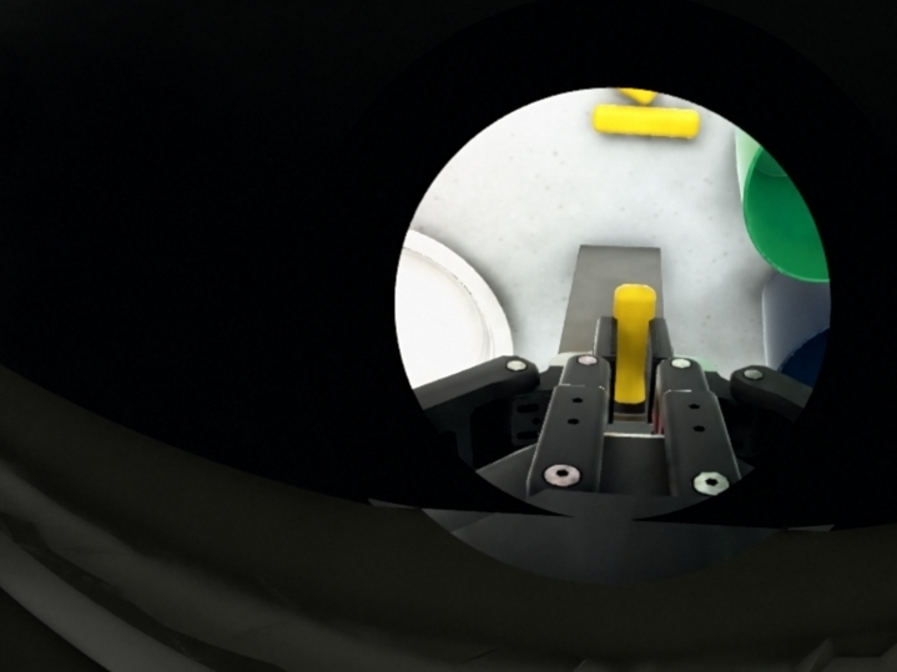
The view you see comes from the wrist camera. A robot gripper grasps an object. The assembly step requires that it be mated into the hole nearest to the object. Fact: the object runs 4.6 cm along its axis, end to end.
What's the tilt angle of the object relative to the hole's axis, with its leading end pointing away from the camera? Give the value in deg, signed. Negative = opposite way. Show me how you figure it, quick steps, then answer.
If it were straight, the object would be seen about 46° from end-on
It's seen about 53° from end-on
Its back end leans 53 - 46 = 7° away from the camera, so its leading end points toward the camera
Answer: -7

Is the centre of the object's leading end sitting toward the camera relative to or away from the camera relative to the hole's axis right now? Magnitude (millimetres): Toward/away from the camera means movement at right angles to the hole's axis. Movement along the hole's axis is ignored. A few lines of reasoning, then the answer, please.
Leading end at (628, 399), hole at (629, 403)
Gap along the axis ≈ 3.6 mm
Pushed straight in, it lands at (627, 406)
Its miss has a component of 3.0 px toward the camera
Scale that way ≈ 1.88 px/mm
Offset = 3.0 / 1.88 = 1.6 mm
Answer: 1.6 mm toward

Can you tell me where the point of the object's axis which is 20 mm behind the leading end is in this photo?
(631, 353)
